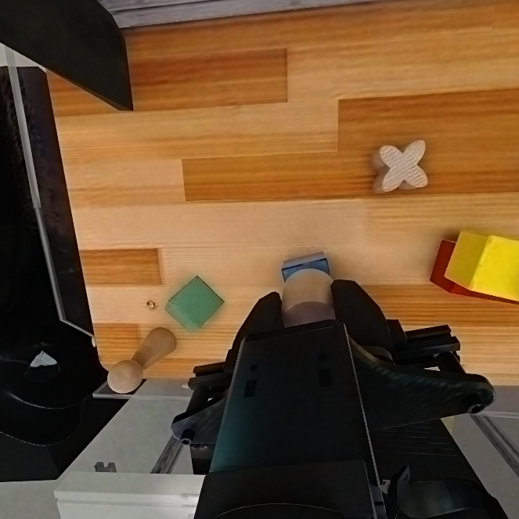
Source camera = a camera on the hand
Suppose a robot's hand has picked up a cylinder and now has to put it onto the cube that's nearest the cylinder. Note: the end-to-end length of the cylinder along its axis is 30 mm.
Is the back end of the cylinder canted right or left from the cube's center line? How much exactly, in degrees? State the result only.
Right, 1°
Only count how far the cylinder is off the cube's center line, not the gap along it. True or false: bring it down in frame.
True
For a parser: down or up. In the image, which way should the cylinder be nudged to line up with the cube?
down
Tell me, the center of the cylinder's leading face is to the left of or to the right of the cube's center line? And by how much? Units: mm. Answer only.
Left, 0.5 mm
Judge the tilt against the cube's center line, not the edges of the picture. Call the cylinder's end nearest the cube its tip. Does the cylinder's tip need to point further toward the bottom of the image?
Yes
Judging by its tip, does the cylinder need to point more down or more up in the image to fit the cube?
down
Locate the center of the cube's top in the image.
(309, 286)
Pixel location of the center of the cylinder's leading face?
(309, 291)
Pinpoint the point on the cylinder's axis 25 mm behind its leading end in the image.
(310, 319)
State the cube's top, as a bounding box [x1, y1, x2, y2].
[280, 257, 337, 313]
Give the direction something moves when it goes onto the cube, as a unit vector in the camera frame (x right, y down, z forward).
[0.10, -0.24, 0.97]
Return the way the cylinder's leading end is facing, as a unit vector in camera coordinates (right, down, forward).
[0.07, -0.49, 0.87]
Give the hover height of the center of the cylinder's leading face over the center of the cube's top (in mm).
23.4 mm
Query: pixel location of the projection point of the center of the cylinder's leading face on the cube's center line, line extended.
(309, 297)
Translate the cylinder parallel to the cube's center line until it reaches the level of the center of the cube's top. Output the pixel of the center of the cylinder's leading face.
(308, 280)
